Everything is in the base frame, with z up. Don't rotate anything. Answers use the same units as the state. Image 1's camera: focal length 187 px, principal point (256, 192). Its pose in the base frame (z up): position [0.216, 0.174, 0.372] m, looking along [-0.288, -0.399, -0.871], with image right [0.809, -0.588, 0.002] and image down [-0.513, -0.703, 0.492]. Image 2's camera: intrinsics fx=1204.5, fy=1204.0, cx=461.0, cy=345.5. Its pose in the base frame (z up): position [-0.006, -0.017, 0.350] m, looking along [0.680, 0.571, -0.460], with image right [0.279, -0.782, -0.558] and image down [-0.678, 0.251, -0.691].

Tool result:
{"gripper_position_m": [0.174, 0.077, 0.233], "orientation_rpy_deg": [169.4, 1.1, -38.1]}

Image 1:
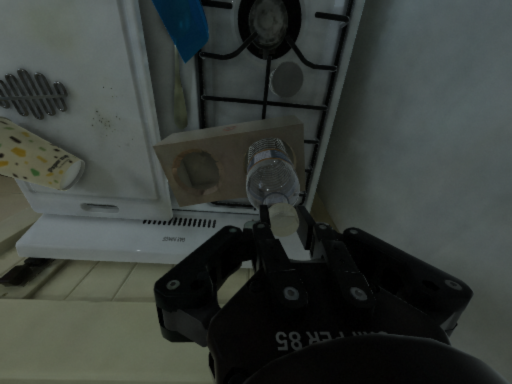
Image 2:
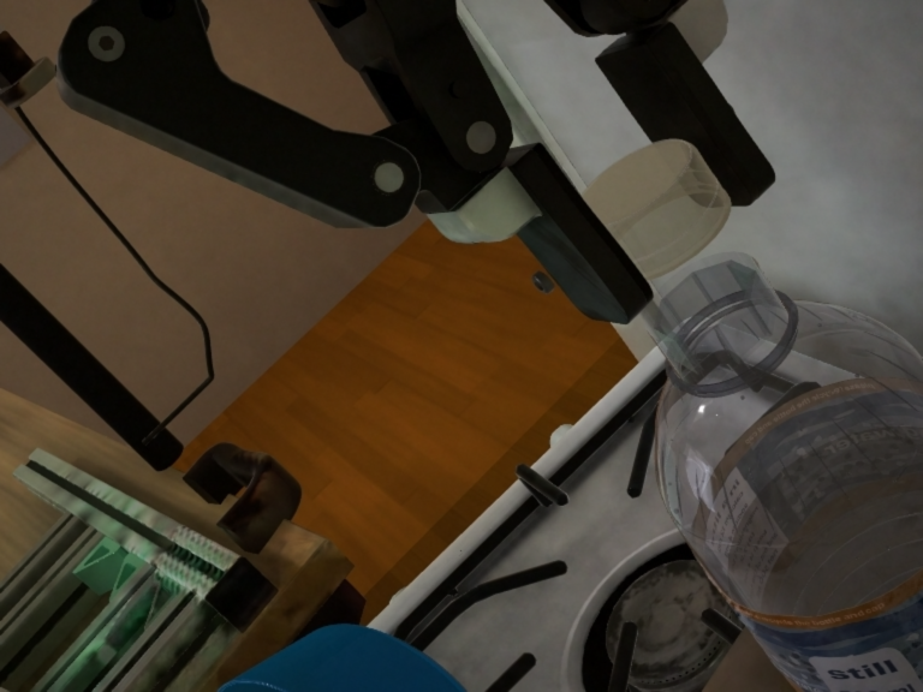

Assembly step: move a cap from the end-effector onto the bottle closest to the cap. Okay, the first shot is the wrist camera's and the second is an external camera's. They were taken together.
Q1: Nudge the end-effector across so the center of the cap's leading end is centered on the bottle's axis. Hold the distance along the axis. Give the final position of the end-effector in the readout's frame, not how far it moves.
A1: [0.169, 0.075, 0.233]
